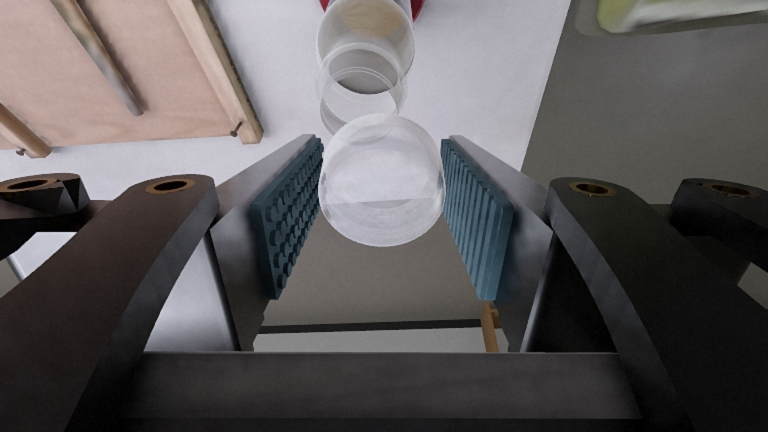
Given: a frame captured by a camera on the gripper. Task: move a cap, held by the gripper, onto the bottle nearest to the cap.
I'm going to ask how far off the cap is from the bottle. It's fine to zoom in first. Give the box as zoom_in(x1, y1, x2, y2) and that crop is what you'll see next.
zoom_in(260, 30, 470, 240)
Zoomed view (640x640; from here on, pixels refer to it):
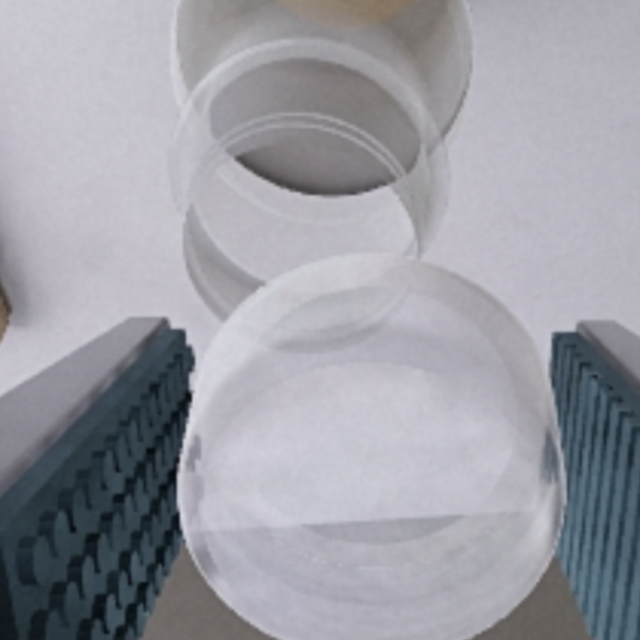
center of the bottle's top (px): [302, 246]
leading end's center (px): [373, 427]
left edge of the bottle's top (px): [180, 235]
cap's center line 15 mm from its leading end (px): [371, 494]
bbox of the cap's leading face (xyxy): [195, 249, 553, 569]
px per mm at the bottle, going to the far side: 6.5
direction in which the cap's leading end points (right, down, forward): [0.01, -0.59, 0.80]
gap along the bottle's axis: 33.4 mm
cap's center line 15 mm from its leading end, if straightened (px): [371, 520]
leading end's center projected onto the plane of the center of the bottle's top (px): [378, 269]

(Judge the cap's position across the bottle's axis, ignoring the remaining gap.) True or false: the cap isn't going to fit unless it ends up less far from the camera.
True

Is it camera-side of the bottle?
No.

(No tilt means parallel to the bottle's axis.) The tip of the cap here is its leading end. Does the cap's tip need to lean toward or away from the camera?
It needs to lean toward the camera.

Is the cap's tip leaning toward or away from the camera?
It's leaning away from the camera.
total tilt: 14°
